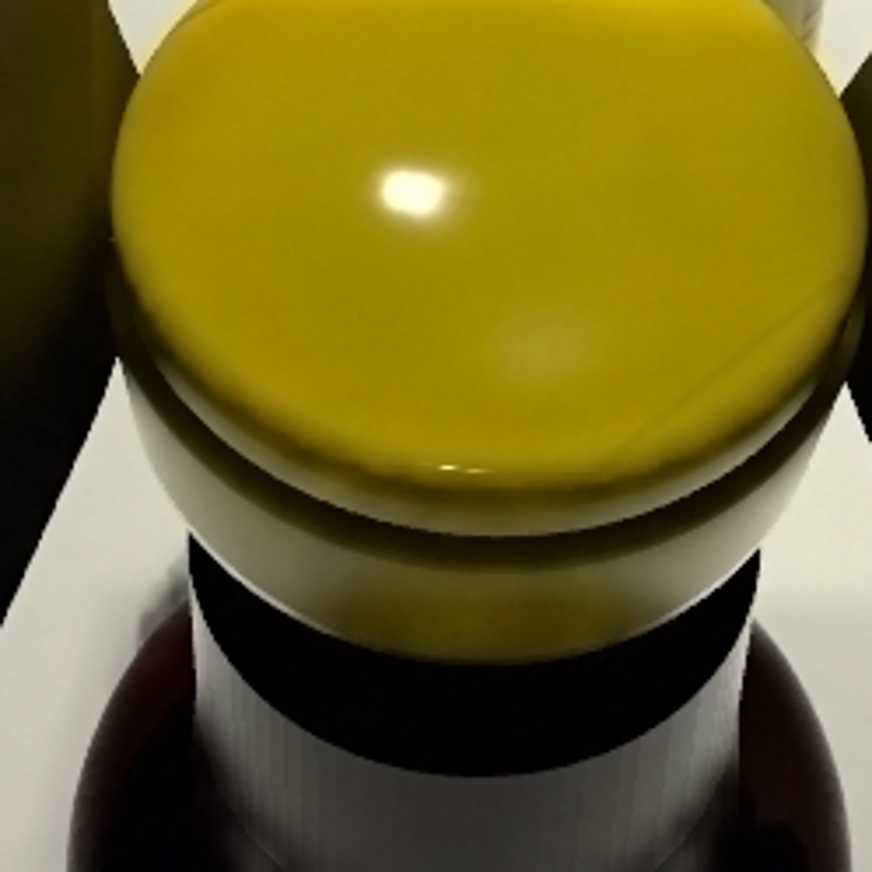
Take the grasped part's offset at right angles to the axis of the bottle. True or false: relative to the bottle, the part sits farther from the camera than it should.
True
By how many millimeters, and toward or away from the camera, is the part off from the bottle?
5 mm away from the camera.
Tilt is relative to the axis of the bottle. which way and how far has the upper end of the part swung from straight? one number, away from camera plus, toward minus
-13°
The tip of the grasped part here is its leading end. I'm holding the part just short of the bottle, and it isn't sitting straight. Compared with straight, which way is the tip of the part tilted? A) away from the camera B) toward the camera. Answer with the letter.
A
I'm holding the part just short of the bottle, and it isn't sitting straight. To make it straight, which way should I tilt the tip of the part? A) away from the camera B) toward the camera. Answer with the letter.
B
